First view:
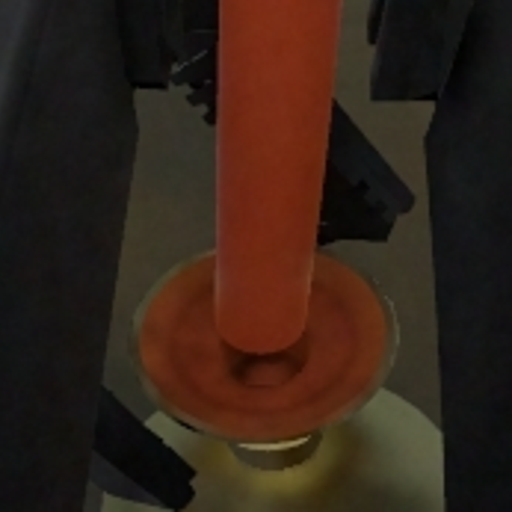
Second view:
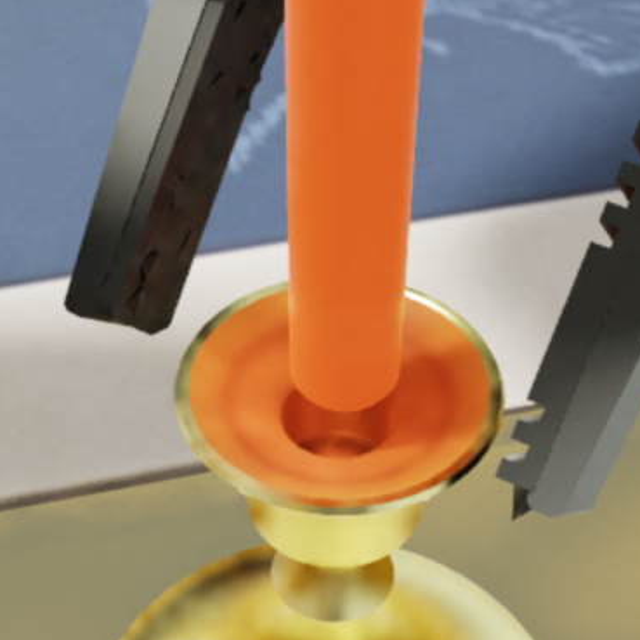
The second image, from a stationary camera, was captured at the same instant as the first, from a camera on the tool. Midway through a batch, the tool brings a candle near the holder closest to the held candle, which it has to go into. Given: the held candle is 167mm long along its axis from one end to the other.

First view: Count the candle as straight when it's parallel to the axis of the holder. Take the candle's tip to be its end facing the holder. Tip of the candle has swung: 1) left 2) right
1
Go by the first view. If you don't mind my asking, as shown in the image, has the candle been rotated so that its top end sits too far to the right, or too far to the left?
Its top end sits 5° too far to the right.
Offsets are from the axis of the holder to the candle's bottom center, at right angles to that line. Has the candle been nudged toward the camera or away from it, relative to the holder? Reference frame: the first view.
Away from it
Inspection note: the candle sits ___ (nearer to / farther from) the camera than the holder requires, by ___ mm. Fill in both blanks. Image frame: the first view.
Farther from, 0.6 mm
